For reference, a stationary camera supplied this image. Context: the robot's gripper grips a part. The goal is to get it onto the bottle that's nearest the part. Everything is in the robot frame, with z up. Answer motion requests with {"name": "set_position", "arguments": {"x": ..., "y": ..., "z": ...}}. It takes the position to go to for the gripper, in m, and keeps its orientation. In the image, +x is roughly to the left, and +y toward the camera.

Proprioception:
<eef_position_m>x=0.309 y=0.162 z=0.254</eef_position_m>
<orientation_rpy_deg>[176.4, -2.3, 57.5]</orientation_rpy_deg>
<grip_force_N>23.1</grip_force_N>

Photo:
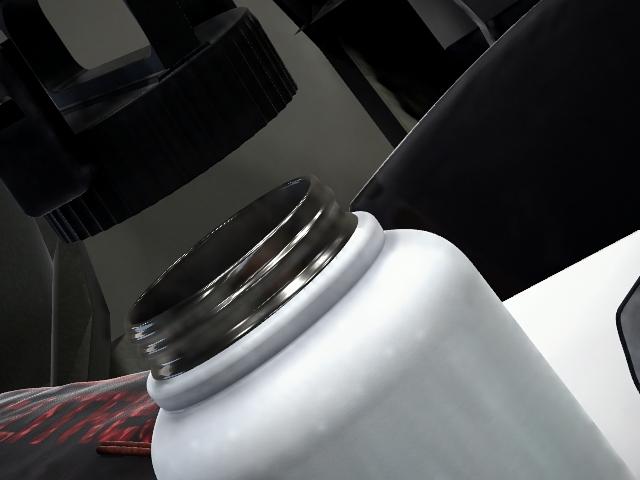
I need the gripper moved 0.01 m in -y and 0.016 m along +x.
{"name": "set_position", "arguments": {"x": 0.325, "y": 0.152, "z": 0.254}}
